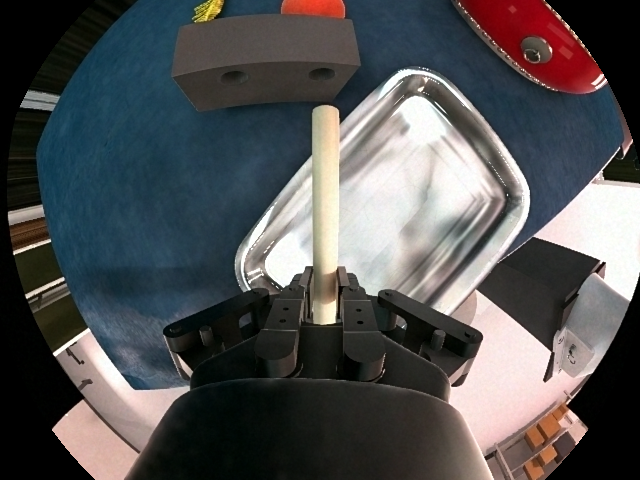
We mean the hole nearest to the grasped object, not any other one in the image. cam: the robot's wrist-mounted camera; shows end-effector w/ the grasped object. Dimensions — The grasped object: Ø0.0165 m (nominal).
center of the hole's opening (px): (321, 74)
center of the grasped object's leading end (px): (325, 107)
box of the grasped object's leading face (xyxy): [313, 104, 337, 110]
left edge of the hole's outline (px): (308, 76)
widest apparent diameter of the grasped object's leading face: 24 px
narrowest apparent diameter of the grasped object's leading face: 7 px
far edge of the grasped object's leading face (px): (326, 110)
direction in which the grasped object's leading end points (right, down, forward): [0.00, -0.96, -0.28]
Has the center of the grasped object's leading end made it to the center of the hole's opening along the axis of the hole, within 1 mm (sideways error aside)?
no
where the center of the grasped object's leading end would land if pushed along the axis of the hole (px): (322, 75)
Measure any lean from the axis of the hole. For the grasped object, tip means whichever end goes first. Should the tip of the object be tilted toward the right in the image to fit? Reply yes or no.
no
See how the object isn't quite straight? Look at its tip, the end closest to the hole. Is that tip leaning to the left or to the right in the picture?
Right
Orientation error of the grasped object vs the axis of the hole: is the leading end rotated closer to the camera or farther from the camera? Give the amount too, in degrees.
closer, 4.0°
